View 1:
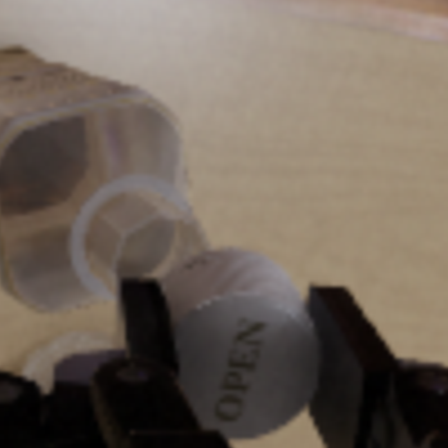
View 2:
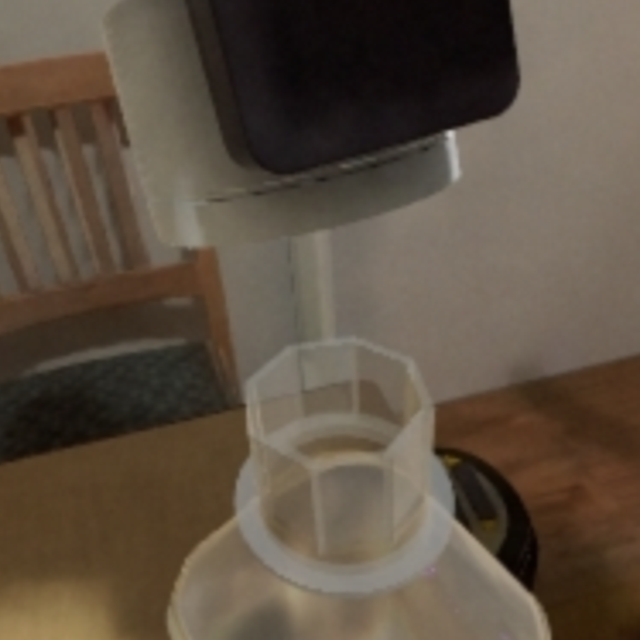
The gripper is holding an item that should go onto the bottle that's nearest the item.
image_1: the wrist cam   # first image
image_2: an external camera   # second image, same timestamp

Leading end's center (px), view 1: (223, 321)
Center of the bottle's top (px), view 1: (163, 264)
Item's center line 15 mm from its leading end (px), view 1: (235, 354)
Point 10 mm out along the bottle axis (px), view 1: (180, 278)
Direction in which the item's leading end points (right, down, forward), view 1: [0.00, -0.35, 0.94]
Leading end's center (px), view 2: (305, 201)
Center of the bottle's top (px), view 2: (335, 395)
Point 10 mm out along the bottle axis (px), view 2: (332, 335)
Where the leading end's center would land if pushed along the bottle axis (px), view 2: (322, 407)
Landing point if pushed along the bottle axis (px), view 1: (168, 275)
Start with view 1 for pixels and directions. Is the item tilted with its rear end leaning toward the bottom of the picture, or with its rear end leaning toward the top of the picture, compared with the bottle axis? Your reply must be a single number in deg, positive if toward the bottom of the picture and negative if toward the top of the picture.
+2
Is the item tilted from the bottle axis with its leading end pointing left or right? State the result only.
Right
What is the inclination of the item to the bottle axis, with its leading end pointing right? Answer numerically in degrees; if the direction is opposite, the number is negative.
+17
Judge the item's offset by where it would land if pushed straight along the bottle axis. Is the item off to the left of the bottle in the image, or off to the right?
It's off to the right.
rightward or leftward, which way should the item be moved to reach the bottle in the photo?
leftward
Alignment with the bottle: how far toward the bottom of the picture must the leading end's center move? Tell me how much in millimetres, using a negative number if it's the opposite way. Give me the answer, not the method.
-3
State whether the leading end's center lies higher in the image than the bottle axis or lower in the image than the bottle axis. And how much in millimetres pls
3 mm lower
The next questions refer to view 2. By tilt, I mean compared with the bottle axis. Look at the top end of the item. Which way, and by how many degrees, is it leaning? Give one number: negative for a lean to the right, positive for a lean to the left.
+8°
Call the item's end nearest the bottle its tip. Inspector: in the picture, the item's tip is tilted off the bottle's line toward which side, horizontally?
Right
